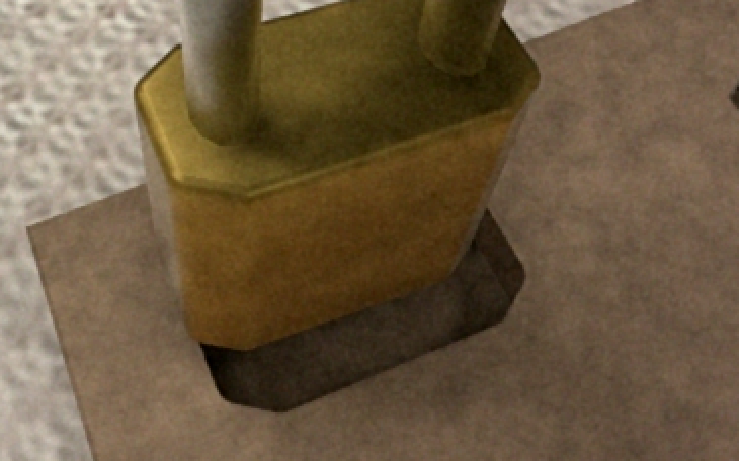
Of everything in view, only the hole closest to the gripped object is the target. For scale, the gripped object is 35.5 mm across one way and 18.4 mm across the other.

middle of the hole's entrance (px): x=354, y=287
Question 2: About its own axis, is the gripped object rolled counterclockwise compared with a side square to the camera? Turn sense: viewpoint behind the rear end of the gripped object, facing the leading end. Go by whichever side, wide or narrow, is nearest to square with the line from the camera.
yes
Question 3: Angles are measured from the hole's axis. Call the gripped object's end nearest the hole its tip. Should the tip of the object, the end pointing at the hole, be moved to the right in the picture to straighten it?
Yes
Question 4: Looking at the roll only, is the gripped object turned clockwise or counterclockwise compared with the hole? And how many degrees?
0°
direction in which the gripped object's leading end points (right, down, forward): [-0.03, 0.53, 0.85]
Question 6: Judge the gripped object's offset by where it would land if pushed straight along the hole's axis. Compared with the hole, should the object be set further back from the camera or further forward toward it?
Further forward
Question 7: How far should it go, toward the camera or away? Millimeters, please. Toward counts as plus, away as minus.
+3.7 mm
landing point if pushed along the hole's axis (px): x=317, y=261
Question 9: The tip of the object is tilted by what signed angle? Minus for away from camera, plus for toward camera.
+2°
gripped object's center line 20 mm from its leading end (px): x=330, y=152
